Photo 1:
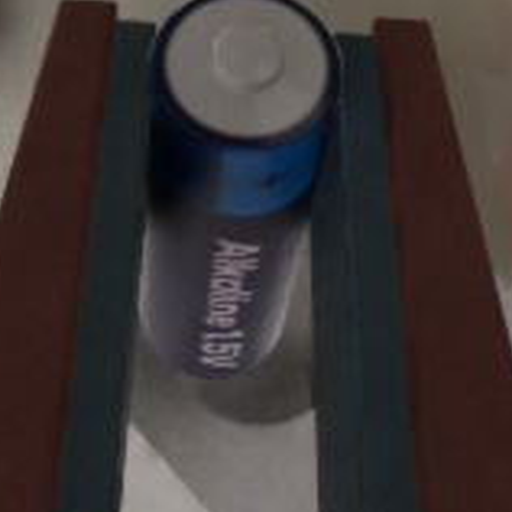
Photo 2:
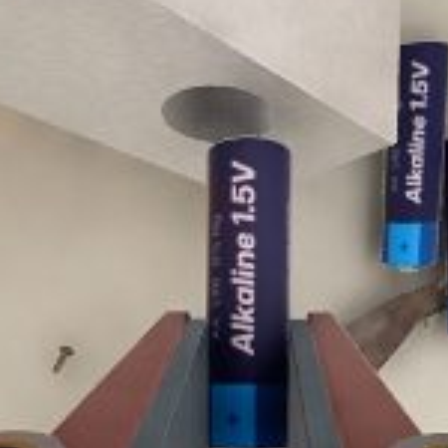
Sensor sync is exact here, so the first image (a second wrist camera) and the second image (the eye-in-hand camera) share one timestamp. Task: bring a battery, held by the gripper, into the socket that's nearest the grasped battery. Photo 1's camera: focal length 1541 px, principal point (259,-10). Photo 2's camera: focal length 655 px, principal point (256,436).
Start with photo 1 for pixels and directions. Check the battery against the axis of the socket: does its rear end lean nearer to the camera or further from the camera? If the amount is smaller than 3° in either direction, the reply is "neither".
Further
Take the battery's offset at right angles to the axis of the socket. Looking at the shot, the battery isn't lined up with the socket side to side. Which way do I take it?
Right
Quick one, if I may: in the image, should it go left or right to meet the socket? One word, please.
right
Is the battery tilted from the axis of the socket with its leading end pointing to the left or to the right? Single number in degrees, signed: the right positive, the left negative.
2
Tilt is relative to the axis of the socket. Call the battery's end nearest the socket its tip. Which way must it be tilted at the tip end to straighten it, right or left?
left
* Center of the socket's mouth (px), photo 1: (258,332)
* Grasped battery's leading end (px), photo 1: (211,310)
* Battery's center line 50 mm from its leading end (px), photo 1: (247,55)
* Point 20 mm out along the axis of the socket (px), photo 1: (279,271)
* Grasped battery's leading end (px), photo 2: (249,152)
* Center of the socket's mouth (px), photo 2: (218,116)
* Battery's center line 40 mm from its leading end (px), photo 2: (248,395)
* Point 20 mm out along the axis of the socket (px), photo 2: (215,237)
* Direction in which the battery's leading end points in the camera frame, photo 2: [0.00, -1.00, -0.05]
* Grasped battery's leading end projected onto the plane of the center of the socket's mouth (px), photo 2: (250,118)
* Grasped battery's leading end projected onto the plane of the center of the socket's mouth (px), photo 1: (207,327)
